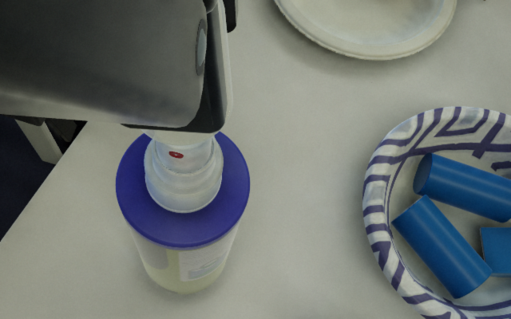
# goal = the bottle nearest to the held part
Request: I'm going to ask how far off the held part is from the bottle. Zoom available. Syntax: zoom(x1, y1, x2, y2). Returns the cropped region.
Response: zoom(0, 10, 230, 240)
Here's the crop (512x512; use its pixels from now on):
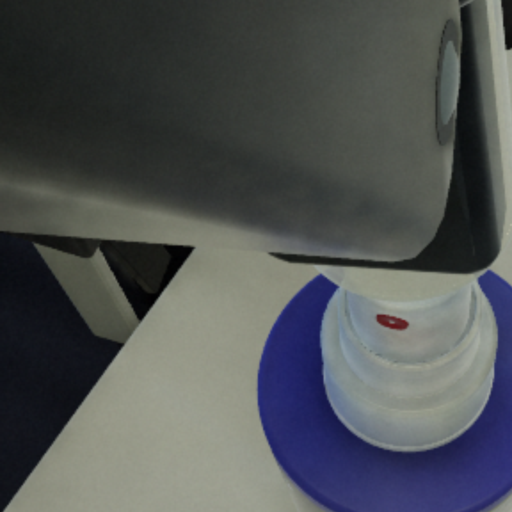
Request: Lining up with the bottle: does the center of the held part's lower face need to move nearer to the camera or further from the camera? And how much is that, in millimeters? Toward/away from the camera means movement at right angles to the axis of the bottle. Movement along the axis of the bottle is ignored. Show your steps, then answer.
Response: Leading end at (406, 204), bottle at (408, 249)
Gap along the axis ≈ 24.7 mm
Pushed straight on, it lands at (407, 293)
Its miss has a component of 44.3 px nearer to the camera
Scale that way ≈ 7.07 px/mm
Offset = 44.3 / 7.07 = 6.3 mm
Answer: further, 6.3 mm
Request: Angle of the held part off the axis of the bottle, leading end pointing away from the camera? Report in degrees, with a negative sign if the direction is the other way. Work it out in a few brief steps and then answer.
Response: If it were straight, the held part would be seen about 27° from end-on
It's seen about 34° from end-on
Its rear end leans 34 - 27 = 7° further from the camera, so its leading end points nearer to the camera
Answer: -7
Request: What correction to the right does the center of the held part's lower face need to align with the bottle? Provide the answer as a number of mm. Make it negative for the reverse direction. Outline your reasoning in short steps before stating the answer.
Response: Leading end at (406, 204), bottle at (408, 249)
Gap along the axis ≈ 24.7 mm
Pushed straight on, it lands at (407, 293)
Its miss has a component of 1.7 px to the left
Scale that way ≈ 7.81 px/mm
Offset = 1.7 / 7.81 = 0.2 mm
Answer: 0.2
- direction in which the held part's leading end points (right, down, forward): [-0.03, 0.47, 0.88]
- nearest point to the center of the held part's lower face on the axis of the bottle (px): (408, 154)
